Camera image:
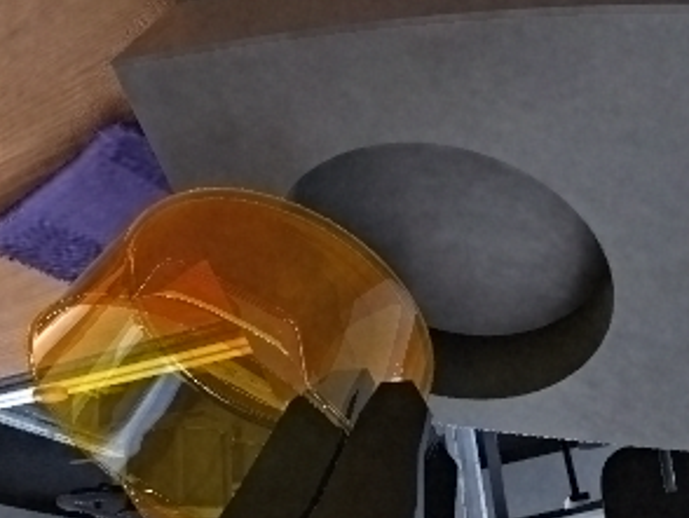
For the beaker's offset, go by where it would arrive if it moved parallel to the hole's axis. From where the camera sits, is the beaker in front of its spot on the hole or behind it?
behind
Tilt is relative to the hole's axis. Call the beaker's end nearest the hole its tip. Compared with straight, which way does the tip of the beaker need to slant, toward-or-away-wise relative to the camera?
Toward the camera
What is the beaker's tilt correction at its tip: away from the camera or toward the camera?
The tip needs 4° toward the camera.
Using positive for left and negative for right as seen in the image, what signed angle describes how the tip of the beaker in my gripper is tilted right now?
-2°
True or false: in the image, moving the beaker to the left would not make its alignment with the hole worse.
False
